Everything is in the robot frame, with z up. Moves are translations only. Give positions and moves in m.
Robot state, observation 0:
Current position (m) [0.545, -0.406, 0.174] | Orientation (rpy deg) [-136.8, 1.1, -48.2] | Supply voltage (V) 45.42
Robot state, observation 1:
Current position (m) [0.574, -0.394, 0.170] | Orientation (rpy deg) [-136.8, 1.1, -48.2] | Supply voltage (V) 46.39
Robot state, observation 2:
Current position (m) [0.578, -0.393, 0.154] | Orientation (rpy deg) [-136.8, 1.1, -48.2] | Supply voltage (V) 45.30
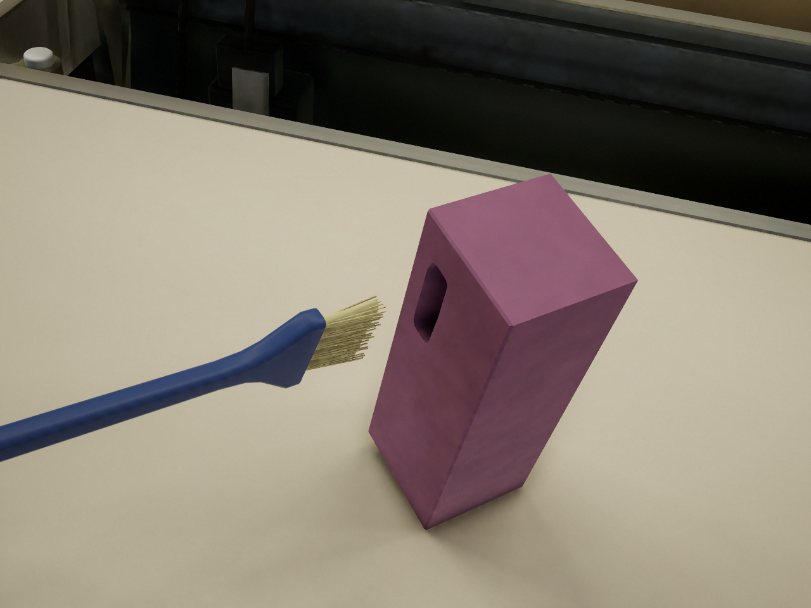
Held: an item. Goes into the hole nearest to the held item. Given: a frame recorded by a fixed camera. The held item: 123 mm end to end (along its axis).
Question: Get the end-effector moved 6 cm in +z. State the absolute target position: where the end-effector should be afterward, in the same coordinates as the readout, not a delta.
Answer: [0.578, -0.393, 0.214]

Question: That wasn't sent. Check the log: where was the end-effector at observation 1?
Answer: [0.574, -0.394, 0.170]
